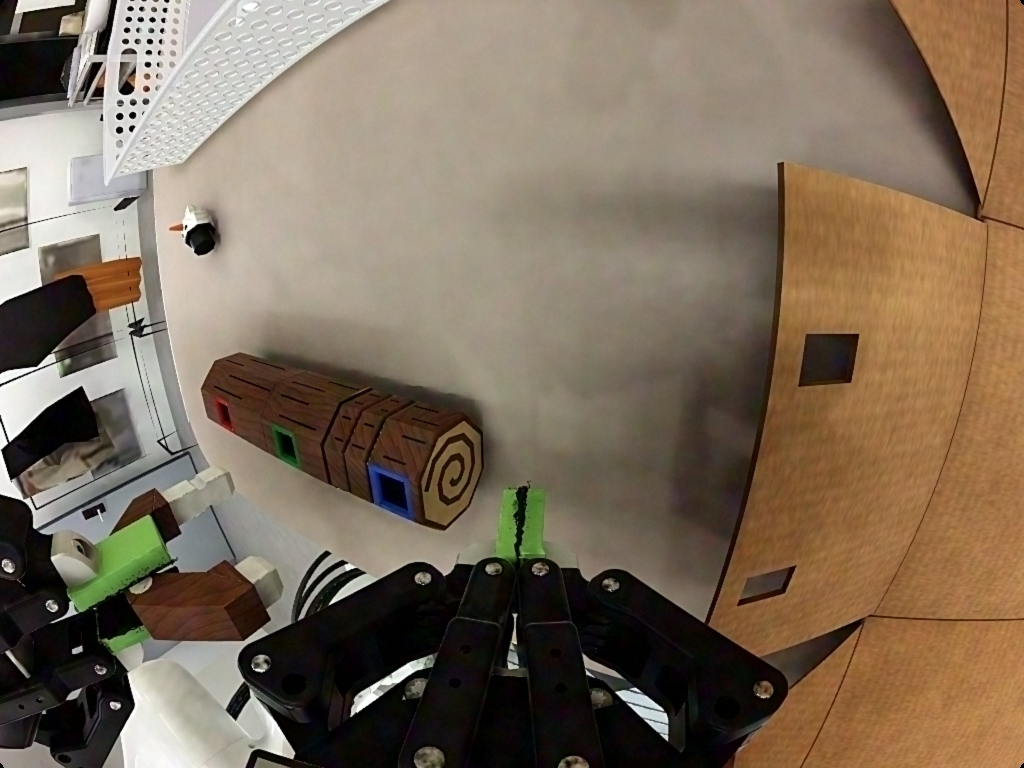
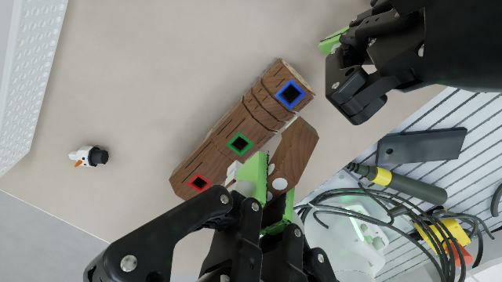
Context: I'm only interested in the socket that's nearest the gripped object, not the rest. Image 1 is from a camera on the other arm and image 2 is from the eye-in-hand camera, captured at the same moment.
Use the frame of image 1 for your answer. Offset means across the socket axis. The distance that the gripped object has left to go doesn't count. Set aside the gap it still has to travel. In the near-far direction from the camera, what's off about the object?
It's too far from the camera.
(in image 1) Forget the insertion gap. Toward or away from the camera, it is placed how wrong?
Too far away from the camera
